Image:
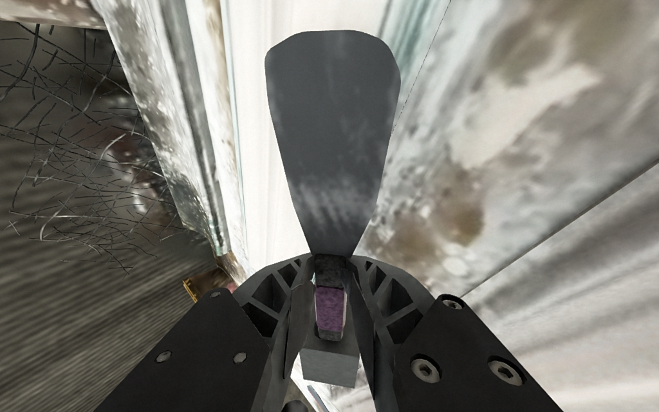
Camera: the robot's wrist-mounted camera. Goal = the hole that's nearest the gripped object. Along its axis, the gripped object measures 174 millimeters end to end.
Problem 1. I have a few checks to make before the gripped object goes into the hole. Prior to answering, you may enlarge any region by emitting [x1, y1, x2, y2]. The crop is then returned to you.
[300, 280, 410, 390]
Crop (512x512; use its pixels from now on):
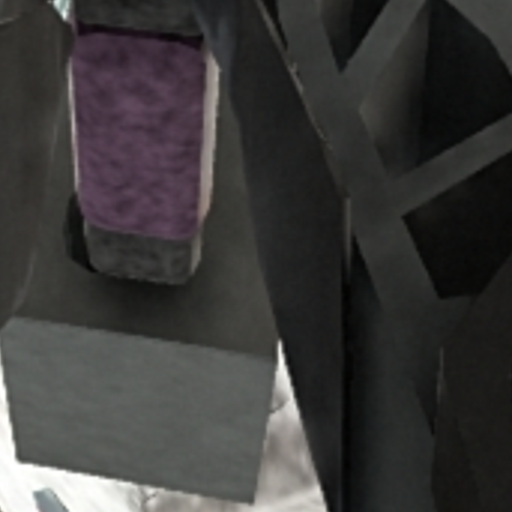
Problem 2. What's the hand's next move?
Shift the gripped object 2.1 mm to the left and 4.4 mm further from the camera. Then guide it straight in.
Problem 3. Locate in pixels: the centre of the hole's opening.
x=131, y=224
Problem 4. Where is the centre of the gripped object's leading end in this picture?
x=144, y=250
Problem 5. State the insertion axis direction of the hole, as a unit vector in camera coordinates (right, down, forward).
[0.00, 0.85, 0.53]
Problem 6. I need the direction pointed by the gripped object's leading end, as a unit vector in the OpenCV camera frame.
[0.00, 0.85, 0.53]
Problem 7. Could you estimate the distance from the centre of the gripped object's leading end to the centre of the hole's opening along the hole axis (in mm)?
1.0 mm
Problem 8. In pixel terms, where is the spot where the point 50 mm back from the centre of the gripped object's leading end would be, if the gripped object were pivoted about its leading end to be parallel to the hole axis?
x=146, y=53
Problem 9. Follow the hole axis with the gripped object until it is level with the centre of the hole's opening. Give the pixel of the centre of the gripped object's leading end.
x=144, y=253
